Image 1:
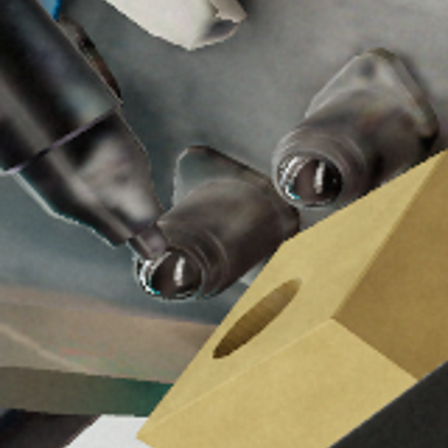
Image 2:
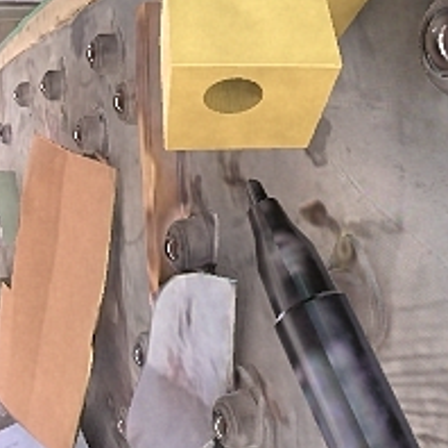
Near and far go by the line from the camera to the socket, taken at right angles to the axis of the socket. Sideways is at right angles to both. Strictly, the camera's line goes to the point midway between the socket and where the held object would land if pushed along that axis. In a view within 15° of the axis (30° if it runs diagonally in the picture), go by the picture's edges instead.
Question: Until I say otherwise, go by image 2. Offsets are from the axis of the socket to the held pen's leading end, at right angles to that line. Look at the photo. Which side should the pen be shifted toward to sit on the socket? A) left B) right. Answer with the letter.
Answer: A
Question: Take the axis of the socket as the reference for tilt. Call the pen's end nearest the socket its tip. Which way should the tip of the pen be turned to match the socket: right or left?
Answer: Right
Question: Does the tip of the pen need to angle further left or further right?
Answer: Further right
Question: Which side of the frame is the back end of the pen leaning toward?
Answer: Right
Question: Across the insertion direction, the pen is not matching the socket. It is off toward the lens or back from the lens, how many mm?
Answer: Toward the lens, 2.0 mm.
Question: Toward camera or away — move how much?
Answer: 2.0 mm away from the camera.
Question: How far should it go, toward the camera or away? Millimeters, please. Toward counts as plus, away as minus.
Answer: -2.0 mm
